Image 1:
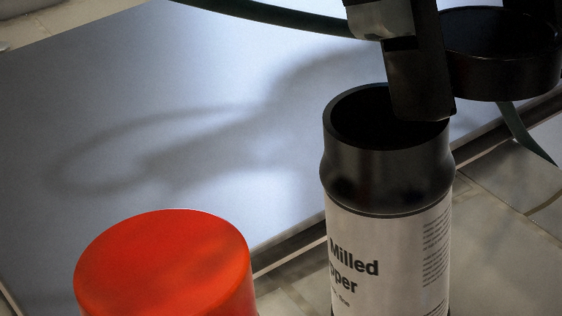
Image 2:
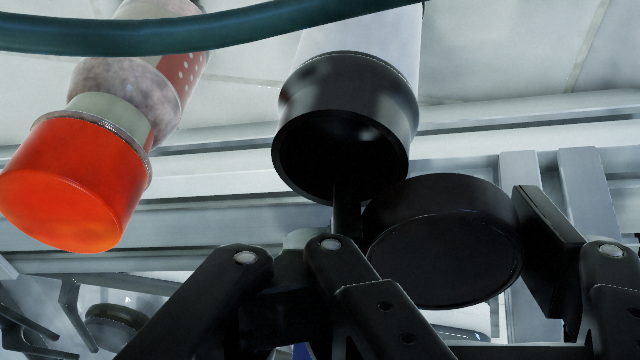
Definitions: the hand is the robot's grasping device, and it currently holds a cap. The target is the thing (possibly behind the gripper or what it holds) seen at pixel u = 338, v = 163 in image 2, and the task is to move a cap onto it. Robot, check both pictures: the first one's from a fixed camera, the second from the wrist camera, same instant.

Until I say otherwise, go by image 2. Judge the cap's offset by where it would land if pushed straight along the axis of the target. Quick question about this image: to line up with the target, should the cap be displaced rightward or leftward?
It should be displaced leftward.
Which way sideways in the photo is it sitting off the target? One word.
right
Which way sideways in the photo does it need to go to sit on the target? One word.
left
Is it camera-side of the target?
No.
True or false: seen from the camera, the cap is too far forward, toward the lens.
False
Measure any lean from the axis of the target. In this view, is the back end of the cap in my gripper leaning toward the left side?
No
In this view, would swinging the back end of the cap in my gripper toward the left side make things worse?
No
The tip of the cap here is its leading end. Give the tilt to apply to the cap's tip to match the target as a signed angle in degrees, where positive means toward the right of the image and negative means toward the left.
+6°
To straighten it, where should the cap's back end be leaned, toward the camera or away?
It should be leaned away from the camera.
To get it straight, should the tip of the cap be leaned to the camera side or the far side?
Lean it 3° to the camera side.
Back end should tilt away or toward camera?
away
